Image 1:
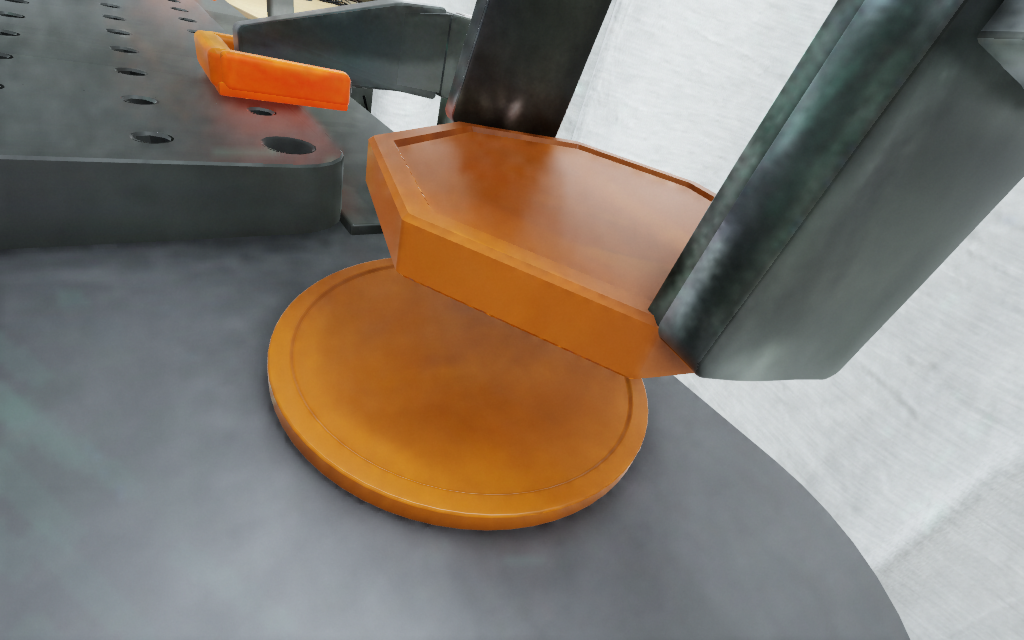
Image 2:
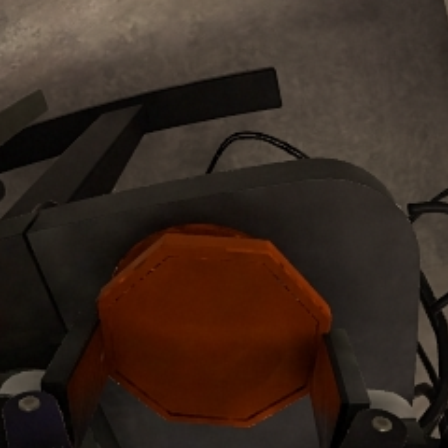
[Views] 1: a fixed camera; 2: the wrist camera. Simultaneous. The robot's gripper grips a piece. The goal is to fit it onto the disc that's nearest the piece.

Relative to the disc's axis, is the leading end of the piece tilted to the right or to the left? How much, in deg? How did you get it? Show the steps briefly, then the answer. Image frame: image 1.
Leading end at (585, 235)
10 mm back along its center line: (608, 172)
If it were straight, that would be at (609, 173)
The difference has a component of 0.7 px to the left
At about 6.97 px/mm, that's 0.7 / 6.97 = 0.1 mm
Its back end leans asin(0.1 / 10) = 1° that way, so its leading end points to the right
Answer: 1° right
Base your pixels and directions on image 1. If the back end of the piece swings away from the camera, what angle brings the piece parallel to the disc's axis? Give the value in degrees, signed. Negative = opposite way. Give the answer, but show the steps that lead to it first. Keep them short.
Leading end at (585, 235)
10 mm back along its center line: (608, 172)
If it were straight, that would be at (609, 173)
The difference has a component of 0.2 px further from the camera
At about 1.74 px/mm, that's 0.2 / 1.74 = 0.1 mm
Its back end leans asin(0.1 / 10) = 1° that way, so its leading end points nearer to the camera
Answer: -1
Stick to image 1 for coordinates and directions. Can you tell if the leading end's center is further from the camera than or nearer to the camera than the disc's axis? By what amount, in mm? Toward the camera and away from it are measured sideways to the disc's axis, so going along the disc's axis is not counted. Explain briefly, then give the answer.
Image 1: leading end at (585, 235), disc at (473, 346)
Image 2: leading end at (213, 333), disc at (201, 316)
Let g be the gap along the axis, d the offset away from image 1's camera, and s the offset to the right in image 1
s ≈ 12.4 mm
In image 1 it looks 20.9 mm out along the axis: 0.79 g + 0.61 d - 0.06 s = 20.9
In image 2 it looks 3.8 mm across the axis (right is positive): -0.87 d + 0.49 s = 3.8
Solving: g = 25.4 mm, d = 2.6 mm
Answer: 2.6 mm further
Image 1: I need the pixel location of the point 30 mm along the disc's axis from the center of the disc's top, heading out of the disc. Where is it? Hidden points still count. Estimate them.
(514, 187)
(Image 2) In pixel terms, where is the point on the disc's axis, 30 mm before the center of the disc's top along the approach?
(196, 374)
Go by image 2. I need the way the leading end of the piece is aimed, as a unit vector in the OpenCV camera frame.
[0.09, -0.63, 0.77]
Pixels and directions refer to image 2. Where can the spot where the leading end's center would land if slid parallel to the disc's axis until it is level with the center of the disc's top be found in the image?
(215, 287)
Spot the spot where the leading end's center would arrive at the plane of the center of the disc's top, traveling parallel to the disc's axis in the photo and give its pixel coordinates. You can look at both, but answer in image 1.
(540, 358)
